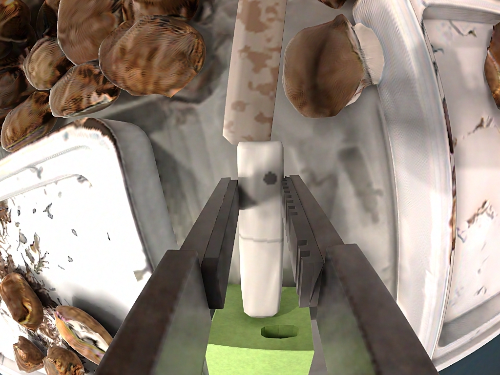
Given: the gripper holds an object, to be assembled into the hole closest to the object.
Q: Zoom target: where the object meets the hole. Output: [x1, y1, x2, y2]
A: [170, 185, 360, 375]
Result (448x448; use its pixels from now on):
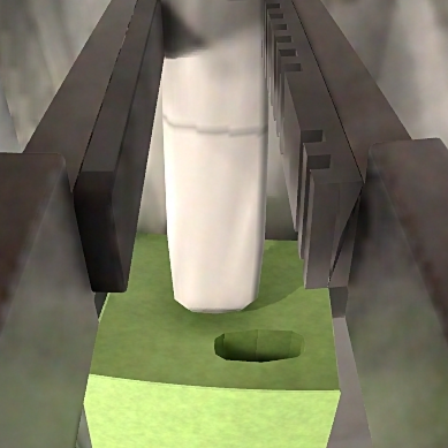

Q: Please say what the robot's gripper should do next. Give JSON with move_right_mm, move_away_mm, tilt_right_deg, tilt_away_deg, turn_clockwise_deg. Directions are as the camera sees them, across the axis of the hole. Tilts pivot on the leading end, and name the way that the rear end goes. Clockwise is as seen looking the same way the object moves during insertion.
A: {"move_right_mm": 10.8, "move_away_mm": -10.0, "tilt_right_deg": 0, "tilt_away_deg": 12, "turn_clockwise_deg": 0}

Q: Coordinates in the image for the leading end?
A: (215, 306)

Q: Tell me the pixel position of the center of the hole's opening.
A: (259, 345)

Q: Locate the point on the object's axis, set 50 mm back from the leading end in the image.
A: (217, 148)

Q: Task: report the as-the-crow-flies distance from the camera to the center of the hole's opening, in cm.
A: 14.1 cm

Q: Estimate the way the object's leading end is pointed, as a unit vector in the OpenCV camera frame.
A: [0.02, 0.91, 0.42]

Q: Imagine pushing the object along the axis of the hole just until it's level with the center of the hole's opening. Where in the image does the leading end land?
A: (215, 314)
